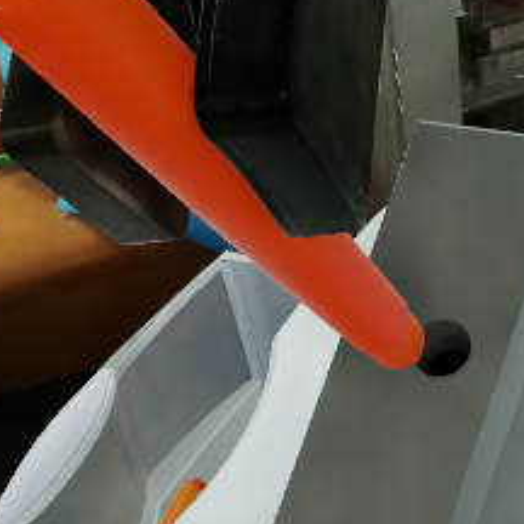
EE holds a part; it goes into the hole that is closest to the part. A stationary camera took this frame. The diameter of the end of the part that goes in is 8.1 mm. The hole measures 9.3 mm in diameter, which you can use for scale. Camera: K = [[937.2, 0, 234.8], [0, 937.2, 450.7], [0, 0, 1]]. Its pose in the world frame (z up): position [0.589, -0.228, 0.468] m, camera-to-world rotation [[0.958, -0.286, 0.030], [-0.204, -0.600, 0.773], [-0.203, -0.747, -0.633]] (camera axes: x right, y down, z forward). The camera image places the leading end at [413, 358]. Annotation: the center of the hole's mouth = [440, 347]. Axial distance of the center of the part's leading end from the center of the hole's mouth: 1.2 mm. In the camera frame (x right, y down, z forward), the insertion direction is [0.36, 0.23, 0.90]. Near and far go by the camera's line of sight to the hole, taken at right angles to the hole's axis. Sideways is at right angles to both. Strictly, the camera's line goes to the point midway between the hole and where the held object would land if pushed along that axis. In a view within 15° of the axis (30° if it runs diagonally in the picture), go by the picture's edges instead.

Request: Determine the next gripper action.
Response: Swing the part's back end 5 deg right, pivoting on its leading end. Shift the part 4.2 mm right. Then guide it straight in.
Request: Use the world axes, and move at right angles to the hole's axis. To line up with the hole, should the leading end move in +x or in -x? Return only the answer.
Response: +x
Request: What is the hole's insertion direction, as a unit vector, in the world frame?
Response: [0.31, 0.49, -0.82]
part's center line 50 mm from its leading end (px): [295, 239]
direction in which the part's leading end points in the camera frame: [0.42, 0.16, 0.89]
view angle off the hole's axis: 21 deg
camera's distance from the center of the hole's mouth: 14.9 cm
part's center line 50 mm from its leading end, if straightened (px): [324, 208]
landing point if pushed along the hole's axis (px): [415, 360]
